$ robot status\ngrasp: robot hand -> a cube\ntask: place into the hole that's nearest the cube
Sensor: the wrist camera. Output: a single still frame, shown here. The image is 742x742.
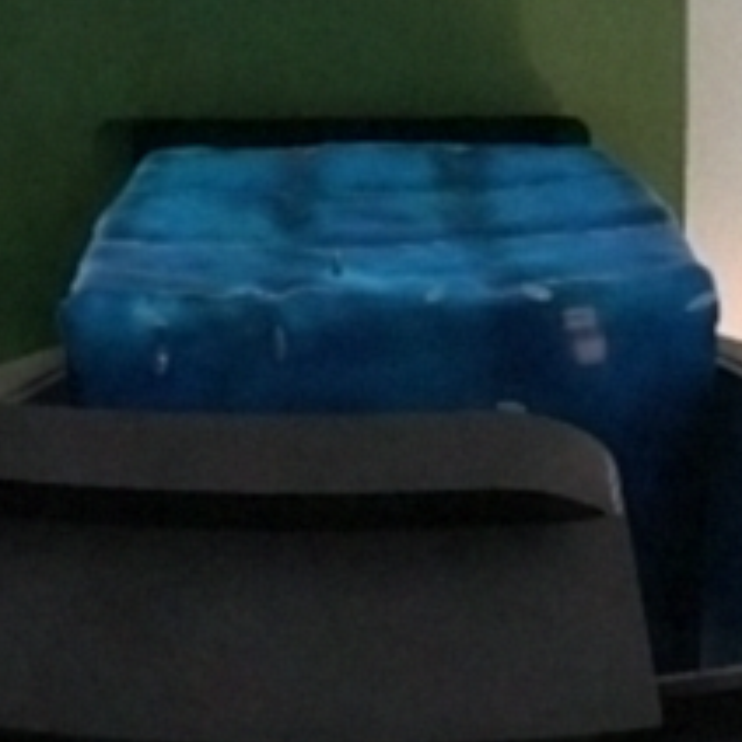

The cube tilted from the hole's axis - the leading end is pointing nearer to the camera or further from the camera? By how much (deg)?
nearer, 1.6 degrees
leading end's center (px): x=379, y=349
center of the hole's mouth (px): x=341, y=341
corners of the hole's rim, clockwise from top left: x=93, y=111, x=590, y=113, x=581, y=535, x=107, y=533
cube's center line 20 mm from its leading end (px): x=382, y=405
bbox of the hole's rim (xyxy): [93, 111, 590, 535]
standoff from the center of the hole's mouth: 3 mm
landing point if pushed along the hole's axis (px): x=379, y=341
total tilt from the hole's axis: 1.6 degrees
